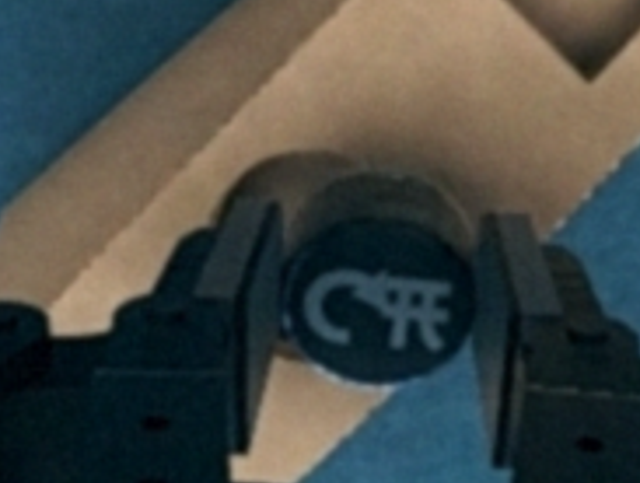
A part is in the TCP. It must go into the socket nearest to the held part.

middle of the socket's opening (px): x=310, y=258
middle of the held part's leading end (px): x=379, y=252
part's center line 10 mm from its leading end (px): x=377, y=281
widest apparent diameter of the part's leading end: 189 px
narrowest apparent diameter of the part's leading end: 168 px
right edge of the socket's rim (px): x=420, y=258
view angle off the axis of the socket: 10°
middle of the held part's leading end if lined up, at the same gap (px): x=308, y=263
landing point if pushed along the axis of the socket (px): x=379, y=247
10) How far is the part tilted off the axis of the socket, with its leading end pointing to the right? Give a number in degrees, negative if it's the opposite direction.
+1
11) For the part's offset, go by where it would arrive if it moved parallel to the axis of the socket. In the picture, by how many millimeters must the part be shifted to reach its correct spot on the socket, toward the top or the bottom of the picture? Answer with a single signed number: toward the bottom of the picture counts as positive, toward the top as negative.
+1.8 mm
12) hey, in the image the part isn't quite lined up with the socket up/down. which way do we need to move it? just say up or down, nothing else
down
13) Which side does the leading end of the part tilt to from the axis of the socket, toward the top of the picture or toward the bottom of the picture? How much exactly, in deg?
17° up
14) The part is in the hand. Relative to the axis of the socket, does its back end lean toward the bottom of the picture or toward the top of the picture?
down
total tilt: 17°
